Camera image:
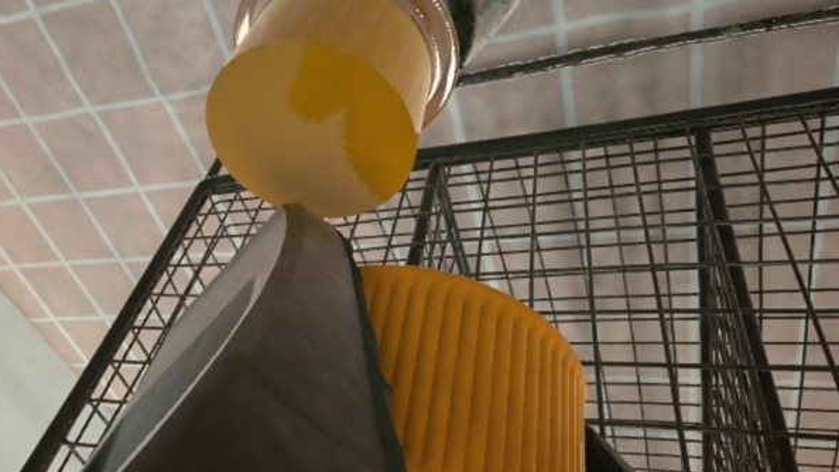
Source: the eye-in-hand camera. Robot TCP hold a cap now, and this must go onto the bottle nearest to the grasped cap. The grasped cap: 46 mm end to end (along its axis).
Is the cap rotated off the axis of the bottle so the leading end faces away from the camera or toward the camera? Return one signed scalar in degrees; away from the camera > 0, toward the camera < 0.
-1.4

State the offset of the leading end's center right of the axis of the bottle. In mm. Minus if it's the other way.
+17.7

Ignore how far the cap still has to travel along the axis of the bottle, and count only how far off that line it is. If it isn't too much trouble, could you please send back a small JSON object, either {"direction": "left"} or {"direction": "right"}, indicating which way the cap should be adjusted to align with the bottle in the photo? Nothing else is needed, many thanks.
{"direction": "left"}

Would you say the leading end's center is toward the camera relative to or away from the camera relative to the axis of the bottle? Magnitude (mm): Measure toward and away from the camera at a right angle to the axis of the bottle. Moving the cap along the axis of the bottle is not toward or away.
10.0 mm away

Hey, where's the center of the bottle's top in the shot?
[308, 138]

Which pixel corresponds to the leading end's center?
[416, 368]

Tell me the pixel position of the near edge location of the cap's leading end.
[459, 271]

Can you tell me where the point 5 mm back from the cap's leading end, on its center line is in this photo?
[409, 412]

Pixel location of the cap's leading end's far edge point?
[385, 437]

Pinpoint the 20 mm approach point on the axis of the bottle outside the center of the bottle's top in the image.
[255, 261]

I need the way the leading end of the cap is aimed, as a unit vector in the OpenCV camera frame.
[0.27, -0.64, 0.72]

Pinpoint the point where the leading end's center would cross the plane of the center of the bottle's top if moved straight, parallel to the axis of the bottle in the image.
[435, 236]
